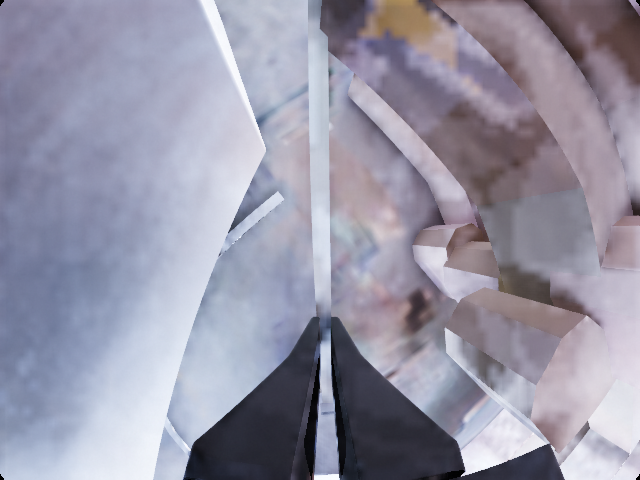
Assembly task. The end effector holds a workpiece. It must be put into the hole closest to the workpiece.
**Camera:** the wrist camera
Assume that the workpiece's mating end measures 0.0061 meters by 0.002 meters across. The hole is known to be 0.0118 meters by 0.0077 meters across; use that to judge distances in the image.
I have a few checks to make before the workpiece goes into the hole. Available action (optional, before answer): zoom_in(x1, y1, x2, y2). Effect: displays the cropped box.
zoom_in(290, 360, 390, 460)
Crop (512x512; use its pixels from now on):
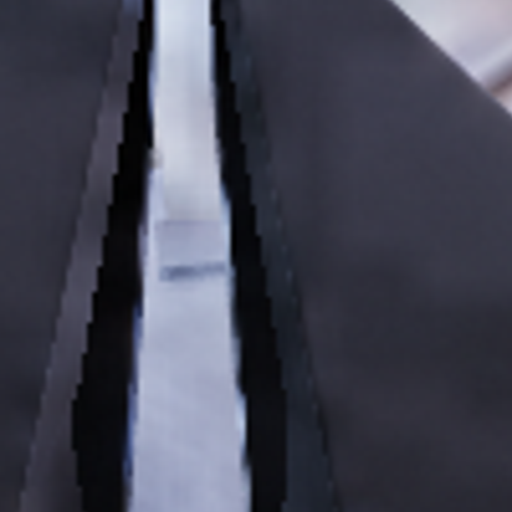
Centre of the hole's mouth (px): [212, 246]
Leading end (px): [194, 211]
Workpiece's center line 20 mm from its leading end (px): [192, 102]
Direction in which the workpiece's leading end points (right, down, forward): [0.03, 0.92, 0.39]
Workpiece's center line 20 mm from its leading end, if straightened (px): [193, 109]
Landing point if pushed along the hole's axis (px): [194, 213]
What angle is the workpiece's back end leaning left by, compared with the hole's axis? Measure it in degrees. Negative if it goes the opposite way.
0
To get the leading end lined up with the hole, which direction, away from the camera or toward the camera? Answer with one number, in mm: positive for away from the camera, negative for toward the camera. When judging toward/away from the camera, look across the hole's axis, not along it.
-4.3
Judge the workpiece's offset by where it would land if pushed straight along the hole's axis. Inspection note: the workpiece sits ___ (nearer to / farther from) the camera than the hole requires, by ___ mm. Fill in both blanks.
Farther from, 4.3 mm
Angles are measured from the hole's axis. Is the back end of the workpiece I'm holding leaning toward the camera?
No.
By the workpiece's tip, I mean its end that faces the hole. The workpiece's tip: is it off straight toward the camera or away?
Toward, by 3°.
